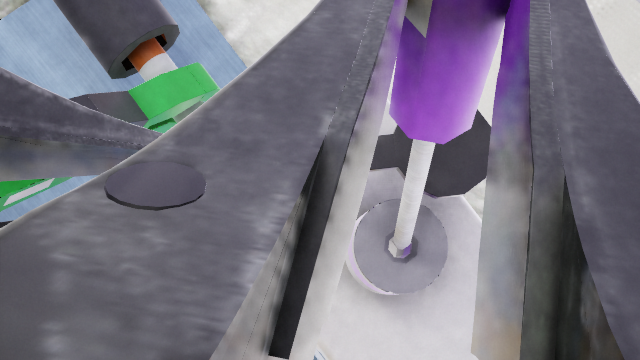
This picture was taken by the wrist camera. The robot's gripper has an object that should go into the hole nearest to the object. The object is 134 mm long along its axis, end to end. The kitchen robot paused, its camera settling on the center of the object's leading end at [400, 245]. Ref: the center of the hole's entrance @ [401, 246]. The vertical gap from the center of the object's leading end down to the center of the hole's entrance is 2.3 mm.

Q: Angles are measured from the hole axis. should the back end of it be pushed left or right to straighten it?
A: right
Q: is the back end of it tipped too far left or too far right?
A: left
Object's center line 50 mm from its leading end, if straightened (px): [442, 231]
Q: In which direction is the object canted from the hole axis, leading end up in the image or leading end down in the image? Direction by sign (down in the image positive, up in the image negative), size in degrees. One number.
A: 20
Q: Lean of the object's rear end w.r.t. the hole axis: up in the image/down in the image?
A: Up
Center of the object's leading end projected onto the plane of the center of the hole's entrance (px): [399, 245]
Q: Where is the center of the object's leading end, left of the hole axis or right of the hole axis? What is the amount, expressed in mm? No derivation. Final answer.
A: Left, 0.5 mm
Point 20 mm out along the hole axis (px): [415, 241]
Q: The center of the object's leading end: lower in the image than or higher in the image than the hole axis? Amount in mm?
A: 0.0 mm
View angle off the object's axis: 24°
